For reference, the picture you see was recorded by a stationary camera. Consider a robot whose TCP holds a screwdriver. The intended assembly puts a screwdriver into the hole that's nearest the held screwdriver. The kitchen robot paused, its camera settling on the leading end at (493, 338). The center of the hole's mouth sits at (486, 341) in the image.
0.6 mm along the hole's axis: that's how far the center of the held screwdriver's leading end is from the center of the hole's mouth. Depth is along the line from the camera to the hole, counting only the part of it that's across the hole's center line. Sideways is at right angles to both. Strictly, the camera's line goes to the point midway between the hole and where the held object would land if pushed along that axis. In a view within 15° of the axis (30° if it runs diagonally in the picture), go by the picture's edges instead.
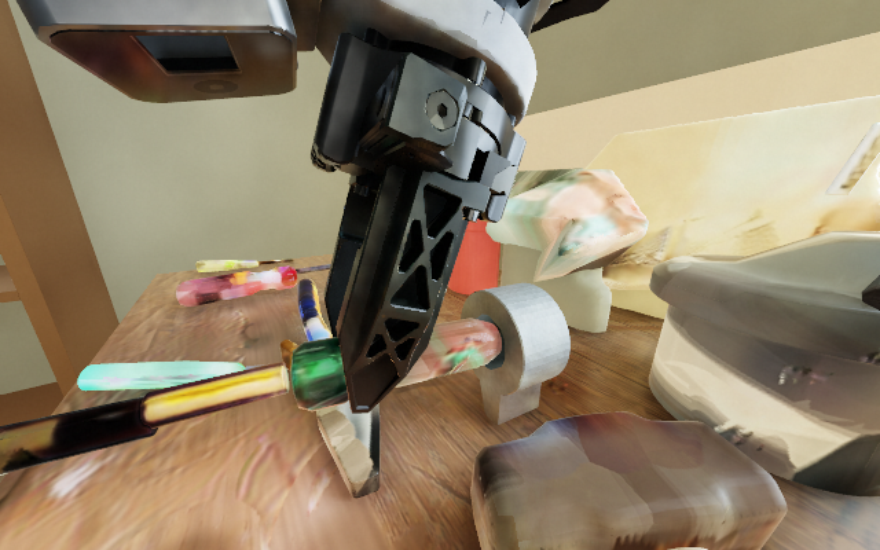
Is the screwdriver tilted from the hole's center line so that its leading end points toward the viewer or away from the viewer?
toward
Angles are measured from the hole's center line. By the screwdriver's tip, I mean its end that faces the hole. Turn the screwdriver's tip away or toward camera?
away
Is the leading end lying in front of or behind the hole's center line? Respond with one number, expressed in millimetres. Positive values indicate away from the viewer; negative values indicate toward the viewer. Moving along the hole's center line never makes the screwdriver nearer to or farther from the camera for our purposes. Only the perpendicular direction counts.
-6.9
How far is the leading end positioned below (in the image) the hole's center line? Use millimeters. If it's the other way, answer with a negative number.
-0.6
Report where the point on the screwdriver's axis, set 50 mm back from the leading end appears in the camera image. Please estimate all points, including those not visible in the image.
(388, 362)
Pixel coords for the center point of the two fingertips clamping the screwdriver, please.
(351, 385)
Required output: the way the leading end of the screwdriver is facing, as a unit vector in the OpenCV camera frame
[0.91, -0.10, 0.40]
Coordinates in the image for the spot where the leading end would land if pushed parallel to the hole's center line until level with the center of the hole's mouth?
(494, 338)
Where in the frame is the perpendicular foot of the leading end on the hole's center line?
(485, 342)
